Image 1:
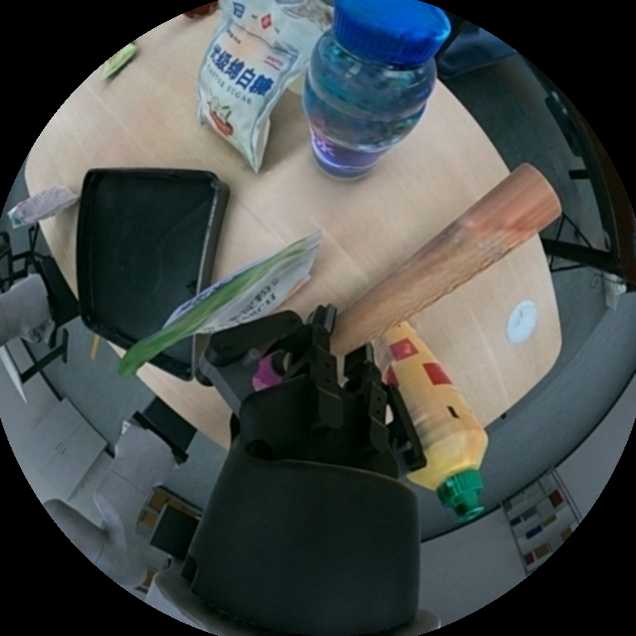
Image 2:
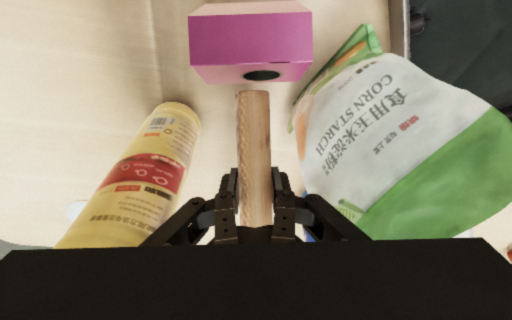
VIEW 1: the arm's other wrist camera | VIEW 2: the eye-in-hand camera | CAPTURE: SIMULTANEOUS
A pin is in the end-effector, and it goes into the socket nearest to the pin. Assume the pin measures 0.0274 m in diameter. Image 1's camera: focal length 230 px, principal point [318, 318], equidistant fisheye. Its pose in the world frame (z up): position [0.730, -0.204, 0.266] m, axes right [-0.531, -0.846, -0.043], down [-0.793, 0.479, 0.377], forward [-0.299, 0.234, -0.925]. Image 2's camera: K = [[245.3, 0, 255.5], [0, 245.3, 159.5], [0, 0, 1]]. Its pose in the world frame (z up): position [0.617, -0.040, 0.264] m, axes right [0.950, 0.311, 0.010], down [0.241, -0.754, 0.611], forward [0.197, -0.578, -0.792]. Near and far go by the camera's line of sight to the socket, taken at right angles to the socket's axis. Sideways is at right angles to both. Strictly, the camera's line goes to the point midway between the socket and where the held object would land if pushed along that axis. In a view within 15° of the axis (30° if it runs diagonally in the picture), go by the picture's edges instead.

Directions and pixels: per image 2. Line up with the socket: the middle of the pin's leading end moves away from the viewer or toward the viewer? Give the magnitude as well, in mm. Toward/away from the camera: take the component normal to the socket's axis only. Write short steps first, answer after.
Image 2: leading end at [251, 92], socket at [261, 75]
Image 1: leading end at [295, 365], socket at [285, 362]
Let g be the gap along the axis, d the offset away from image 2's camera, and s the offset to the right in image 2
s ≈ -7.9 mm
In image 2 it looks 11.7 mm out along the axis: 0.97 g + 0.26 d + 0.01 s = 11.7
In image 1 it looks 7.7 mm out along the axis: 0.43 g + 0.81 d - 0.41 s = 7.7
Solving: g = 12.4 mm, d = -1.1 mm
=> away, 1.1 mm
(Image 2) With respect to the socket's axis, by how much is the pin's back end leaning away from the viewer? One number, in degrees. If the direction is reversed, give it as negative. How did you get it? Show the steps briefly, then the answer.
If it were straight, the pin would be seen about 78° from end-on
It's seen about 83° from end-on
Its back end leans 83 - 78 = 5° away from the viewer, so its leading end points toward the viewer
=> 5
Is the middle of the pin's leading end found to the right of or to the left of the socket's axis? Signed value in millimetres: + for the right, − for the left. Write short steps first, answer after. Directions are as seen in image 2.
Leading end at [251, 92], socket at [261, 75]
Gap along the axis ≈ 12.4 mm
Pushed straight in, it lands at [251, 76]
Its miss has a component of 10.1 px to the left
Scale that way ≈ 1.28 px/mm
Offset = 10.1 / 1.28 = 7.9 mm
=> -7.9
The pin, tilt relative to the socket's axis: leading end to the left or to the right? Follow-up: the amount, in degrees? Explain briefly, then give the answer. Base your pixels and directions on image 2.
Leading end at [251, 92]
50 mm back along its center line: [254, 155]
If it were straight, that would be at [254, 155]
The difference has a component of 0.2 px to the left
At about 1.24 px/mm, that's 0.2 / 1.24 = 0.2 mm
Its back end leans asin(0.2 / 50) = 0° that way
=> 0°
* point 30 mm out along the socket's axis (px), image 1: [296, 355]
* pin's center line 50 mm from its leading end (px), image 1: [322, 347]
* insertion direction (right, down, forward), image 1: [-0.48, 0.39, 0.78]
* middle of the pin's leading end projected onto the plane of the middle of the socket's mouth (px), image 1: [290, 367]
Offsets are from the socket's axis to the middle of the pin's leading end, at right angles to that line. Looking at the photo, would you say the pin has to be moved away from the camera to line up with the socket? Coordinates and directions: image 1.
No
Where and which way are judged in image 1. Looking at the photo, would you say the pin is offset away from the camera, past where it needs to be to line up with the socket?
Yes
